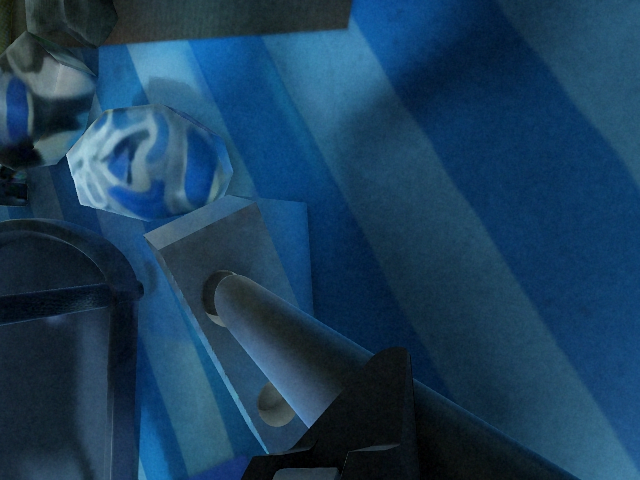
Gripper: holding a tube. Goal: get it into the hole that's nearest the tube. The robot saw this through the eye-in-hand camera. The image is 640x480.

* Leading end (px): x=241, y=305
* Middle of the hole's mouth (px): x=227, y=299
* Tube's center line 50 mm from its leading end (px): x=273, y=333
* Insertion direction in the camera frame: [-0.53, -0.18, 0.83]
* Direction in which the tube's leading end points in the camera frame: [-0.42, -0.07, 0.90]
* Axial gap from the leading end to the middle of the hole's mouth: 16.2 mm
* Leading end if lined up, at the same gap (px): x=238, y=309
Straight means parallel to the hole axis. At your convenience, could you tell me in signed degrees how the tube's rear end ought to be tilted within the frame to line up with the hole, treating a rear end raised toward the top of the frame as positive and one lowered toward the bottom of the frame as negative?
-7°
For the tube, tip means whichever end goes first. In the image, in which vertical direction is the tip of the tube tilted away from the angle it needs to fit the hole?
Down
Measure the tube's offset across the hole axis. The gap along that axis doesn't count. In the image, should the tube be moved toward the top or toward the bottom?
Bottom
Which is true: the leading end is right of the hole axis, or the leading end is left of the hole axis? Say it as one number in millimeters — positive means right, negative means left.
1.8
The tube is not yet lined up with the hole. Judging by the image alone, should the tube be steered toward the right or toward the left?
Toward the left
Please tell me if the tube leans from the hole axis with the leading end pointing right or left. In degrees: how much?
Right, 7 degrees
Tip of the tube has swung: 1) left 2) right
2
